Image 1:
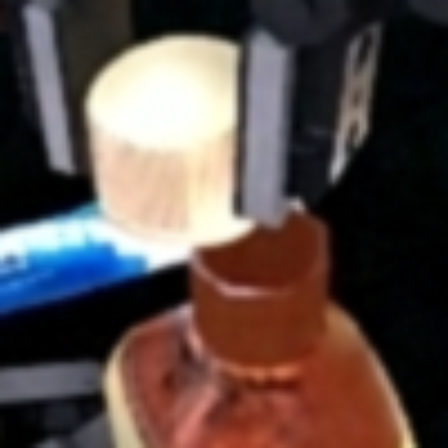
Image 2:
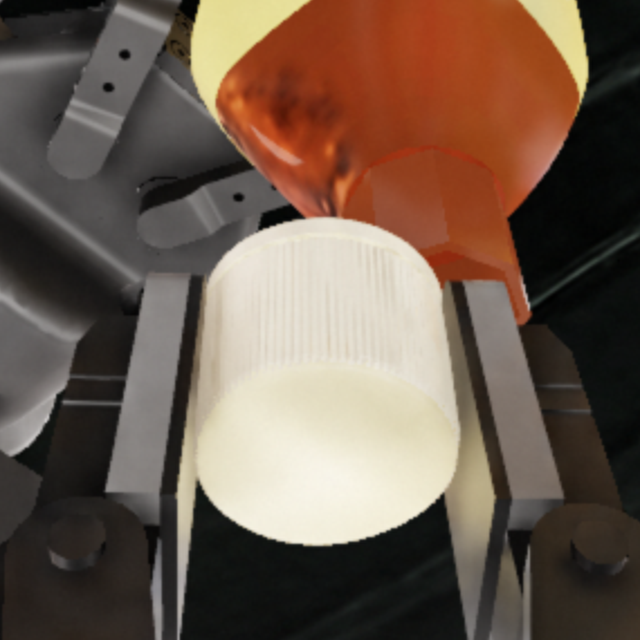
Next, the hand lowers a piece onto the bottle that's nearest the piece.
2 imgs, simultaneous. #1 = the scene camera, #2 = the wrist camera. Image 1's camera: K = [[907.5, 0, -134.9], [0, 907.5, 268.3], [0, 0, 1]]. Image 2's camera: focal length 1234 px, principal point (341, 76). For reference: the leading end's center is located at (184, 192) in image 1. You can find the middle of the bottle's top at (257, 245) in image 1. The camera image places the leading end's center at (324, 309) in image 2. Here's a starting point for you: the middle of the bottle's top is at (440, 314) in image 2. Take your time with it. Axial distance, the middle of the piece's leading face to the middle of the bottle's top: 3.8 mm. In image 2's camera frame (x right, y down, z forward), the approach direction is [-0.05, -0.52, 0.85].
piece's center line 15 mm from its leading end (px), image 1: (179, 132)
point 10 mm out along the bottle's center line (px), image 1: (258, 207)
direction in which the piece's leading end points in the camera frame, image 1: [0.30, 0.65, 0.70]
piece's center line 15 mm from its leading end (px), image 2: (326, 394)
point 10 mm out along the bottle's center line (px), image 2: (449, 368)
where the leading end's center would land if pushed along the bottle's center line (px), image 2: (323, 289)
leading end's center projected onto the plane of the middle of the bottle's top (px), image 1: (184, 206)
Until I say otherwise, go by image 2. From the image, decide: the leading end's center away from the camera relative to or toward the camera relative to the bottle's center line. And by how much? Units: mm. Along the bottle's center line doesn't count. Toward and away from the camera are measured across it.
7 mm toward
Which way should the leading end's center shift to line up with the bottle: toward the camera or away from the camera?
away
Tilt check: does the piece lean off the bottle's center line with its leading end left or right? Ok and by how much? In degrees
1° right
